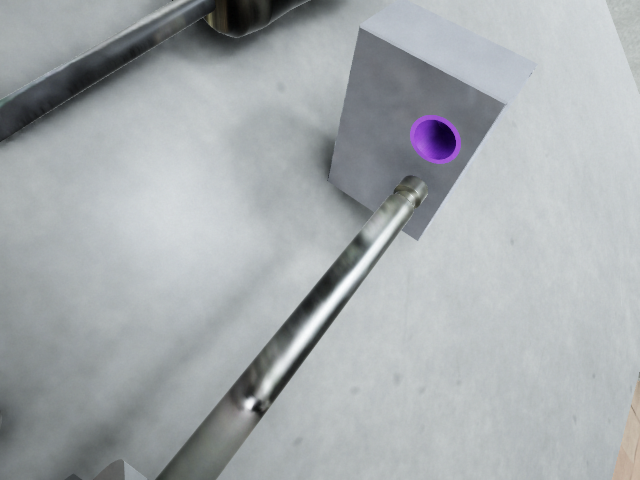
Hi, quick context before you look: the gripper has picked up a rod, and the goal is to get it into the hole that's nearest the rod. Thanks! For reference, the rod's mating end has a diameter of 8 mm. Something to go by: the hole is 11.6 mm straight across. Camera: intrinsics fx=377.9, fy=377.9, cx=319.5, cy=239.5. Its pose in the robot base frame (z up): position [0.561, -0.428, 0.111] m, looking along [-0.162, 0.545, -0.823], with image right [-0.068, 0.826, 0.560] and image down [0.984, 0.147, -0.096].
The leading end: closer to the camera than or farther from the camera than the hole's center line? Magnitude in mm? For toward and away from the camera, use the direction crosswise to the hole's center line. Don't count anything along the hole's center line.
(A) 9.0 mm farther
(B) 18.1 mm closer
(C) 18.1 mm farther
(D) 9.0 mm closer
A
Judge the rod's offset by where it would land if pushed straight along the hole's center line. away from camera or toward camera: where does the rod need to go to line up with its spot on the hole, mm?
toward camera, 9.0 mm
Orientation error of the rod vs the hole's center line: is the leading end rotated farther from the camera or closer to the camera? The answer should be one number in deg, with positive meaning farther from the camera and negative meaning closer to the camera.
0
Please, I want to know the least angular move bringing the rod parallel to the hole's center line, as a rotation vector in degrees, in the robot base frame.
[0, 0, -2]
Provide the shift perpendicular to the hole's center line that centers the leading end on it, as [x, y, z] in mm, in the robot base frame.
[-5.1, -5.7, 6.4]
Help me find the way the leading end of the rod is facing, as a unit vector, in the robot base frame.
[-0.76, 0.65, -0.01]
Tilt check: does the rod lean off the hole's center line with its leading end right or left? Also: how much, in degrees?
Left, 2°
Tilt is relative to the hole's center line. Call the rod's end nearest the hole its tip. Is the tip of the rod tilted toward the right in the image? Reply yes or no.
no
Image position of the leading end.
(414, 186)
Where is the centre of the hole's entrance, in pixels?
(434, 140)
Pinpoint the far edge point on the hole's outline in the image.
(423, 153)
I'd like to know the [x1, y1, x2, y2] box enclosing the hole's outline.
[414, 119, 455, 159]
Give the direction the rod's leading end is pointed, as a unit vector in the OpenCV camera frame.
[0.58, -0.65, 0.49]
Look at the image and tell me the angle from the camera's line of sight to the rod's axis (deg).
46°
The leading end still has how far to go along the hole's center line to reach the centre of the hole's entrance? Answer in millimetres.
8.3 mm
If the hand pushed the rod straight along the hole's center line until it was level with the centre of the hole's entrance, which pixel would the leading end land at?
(429, 170)
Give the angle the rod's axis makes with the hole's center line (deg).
2°
